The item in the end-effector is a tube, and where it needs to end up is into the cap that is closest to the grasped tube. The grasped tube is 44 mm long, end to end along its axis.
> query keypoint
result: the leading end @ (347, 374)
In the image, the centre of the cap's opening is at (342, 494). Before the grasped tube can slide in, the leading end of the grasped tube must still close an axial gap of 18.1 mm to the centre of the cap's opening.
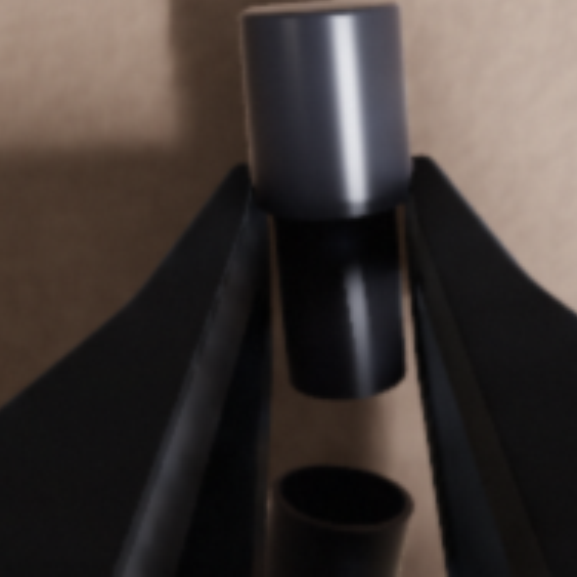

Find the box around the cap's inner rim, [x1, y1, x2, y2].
[279, 466, 405, 525]
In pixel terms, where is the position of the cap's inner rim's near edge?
(337, 524)
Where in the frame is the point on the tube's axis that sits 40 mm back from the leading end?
(322, 38)
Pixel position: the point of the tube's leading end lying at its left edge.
(288, 374)
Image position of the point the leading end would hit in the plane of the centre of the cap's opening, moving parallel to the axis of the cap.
(324, 502)
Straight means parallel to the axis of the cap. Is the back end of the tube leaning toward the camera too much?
Yes
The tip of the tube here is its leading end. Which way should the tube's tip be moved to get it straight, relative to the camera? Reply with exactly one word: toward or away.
toward
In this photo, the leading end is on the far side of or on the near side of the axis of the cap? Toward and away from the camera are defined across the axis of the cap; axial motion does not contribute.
near side
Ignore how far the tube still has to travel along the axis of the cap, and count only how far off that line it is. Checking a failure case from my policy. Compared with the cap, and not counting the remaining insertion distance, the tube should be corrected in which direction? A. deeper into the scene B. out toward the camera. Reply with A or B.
A
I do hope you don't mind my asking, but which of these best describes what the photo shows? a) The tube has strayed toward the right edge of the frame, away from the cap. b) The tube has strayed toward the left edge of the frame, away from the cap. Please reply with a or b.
b
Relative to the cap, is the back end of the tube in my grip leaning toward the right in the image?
No
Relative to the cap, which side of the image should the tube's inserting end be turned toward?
Left
